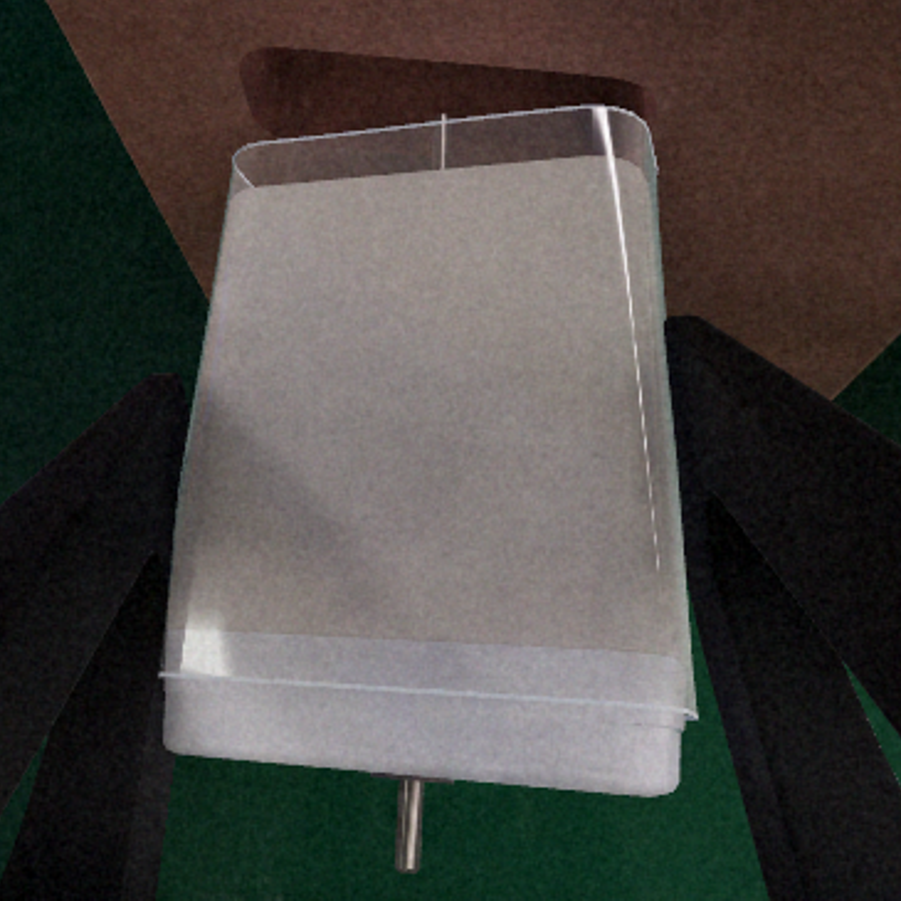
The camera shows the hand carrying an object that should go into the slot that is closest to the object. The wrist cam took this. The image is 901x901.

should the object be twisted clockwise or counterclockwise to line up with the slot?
clockwise

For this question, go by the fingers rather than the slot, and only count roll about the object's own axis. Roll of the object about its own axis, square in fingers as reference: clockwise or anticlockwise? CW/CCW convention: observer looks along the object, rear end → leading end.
anticlockwise

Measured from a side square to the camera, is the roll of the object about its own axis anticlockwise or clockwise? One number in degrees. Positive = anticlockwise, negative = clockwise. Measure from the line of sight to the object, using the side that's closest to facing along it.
18

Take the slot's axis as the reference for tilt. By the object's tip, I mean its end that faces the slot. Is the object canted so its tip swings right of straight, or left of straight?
Left

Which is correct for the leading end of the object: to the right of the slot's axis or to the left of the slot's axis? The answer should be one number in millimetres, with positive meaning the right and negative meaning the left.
0.1

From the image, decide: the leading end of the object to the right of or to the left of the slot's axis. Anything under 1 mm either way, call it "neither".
neither

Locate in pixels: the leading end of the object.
[443, 116]

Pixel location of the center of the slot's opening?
[443, 113]

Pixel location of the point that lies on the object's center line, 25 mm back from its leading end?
[432, 349]

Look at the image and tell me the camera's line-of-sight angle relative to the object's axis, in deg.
59

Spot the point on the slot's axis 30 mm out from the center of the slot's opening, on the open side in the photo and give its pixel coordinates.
[403, 395]

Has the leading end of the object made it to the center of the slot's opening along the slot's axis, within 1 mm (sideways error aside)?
yes

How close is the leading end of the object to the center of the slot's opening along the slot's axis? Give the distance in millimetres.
0.5 mm

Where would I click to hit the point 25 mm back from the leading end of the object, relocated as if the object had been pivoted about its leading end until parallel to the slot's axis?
[411, 346]

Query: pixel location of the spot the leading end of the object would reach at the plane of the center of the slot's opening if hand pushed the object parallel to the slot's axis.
[443, 112]
